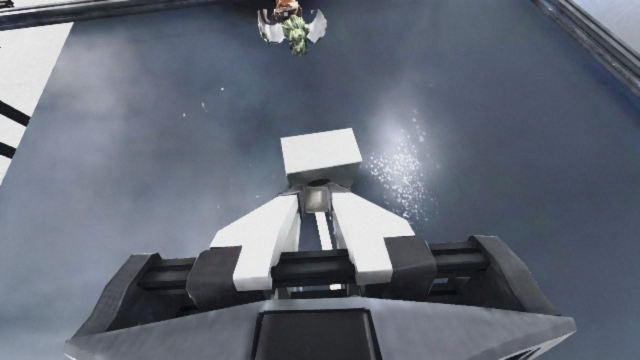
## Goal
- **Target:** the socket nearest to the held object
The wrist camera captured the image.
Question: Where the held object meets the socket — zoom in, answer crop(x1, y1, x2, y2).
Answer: crop(260, 150, 360, 250)
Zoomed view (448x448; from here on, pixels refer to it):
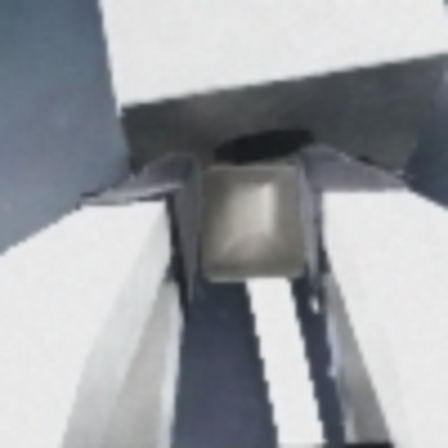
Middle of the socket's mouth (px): (264, 146)
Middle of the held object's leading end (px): (249, 170)
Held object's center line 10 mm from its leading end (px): (251, 224)
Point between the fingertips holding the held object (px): (250, 193)
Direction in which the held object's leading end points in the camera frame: [-0.05, -0.91, 0.40]
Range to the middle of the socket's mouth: 16.7 cm
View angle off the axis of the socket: 67°
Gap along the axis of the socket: 4 mm
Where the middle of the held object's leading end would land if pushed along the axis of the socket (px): (244, 150)
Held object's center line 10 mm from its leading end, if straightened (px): (260, 223)

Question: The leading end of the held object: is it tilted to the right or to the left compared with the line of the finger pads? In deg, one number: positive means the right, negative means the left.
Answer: 0

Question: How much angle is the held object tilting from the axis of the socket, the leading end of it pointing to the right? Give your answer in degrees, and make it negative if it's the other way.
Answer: 9

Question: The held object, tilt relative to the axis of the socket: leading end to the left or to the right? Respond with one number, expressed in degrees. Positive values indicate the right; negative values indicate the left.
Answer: 9
